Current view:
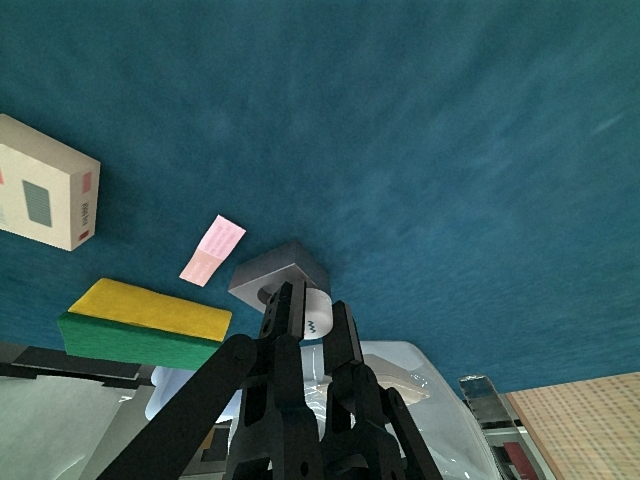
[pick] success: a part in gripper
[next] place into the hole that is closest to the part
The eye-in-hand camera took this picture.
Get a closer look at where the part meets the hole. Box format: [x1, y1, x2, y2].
[250, 250, 410, 410]
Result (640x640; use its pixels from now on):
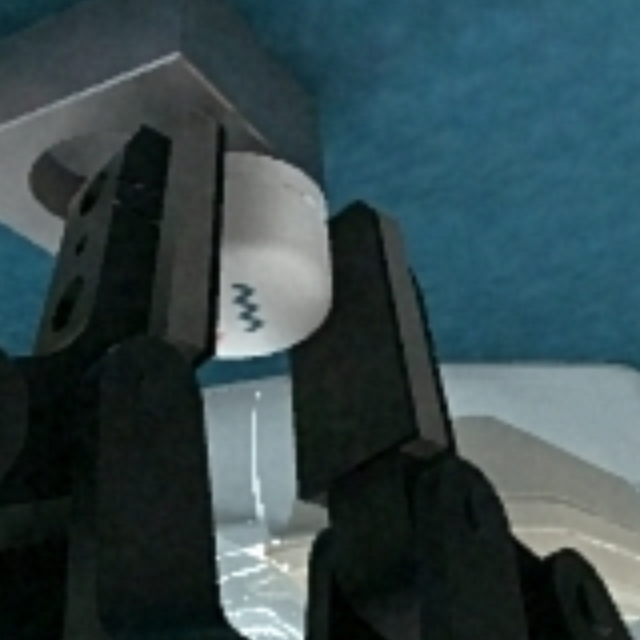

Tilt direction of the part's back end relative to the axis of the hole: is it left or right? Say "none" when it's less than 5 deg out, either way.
none

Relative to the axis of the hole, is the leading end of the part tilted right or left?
right

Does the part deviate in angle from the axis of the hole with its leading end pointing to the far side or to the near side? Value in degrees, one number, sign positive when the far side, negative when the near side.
+7

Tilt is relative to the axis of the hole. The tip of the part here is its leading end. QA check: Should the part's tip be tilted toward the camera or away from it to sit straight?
The tip should be tilted 7° toward the camera.

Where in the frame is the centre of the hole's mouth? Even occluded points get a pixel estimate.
(126, 187)

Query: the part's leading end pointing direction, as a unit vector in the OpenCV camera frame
[-0.01, -0.56, 0.83]

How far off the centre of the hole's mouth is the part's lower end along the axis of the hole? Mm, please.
5.6 mm

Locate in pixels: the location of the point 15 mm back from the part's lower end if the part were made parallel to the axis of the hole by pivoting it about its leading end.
(233, 305)

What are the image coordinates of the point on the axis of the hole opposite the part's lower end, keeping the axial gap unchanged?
(121, 217)

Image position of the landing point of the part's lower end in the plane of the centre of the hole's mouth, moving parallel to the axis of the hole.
(235, 185)
